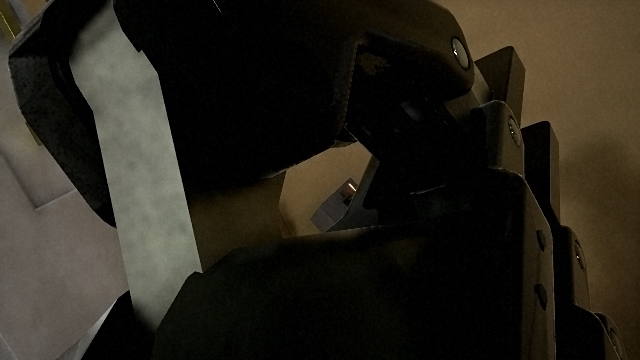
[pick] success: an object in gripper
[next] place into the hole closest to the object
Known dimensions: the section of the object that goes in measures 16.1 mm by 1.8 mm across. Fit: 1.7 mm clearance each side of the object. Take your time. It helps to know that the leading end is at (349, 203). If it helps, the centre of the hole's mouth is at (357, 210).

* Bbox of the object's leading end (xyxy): [338, 192, 360, 214]
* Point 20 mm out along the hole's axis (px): (365, 204)
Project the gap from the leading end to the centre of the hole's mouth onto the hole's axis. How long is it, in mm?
Unclear when looking along the axis: about 0 to 23 mm. A look from the side would help.
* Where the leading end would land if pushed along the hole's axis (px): (348, 203)
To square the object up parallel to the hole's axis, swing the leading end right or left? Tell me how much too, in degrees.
Hard to tell from this view: somewhere between 12 deg left and 21 deg right. A closer look or another angle would help.
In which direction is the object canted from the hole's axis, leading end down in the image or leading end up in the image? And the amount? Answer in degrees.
Unclear from this view: somewhere between 11 deg up and 22 deg down. A closer look or another angle would help.
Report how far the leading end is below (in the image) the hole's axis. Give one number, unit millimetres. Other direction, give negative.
-3.6
